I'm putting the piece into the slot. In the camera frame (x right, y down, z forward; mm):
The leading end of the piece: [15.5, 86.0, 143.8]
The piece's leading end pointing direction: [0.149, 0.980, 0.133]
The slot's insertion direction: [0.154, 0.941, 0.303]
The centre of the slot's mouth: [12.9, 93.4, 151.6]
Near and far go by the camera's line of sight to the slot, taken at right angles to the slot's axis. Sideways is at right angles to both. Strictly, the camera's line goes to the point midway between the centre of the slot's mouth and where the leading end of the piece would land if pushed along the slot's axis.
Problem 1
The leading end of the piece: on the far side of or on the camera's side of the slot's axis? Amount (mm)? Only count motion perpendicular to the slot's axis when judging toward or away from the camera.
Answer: 5.3 mm to the camera's side

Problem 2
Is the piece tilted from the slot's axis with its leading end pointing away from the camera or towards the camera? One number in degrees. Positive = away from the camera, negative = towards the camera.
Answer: -10

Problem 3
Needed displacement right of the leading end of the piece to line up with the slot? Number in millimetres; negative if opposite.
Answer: -3.8
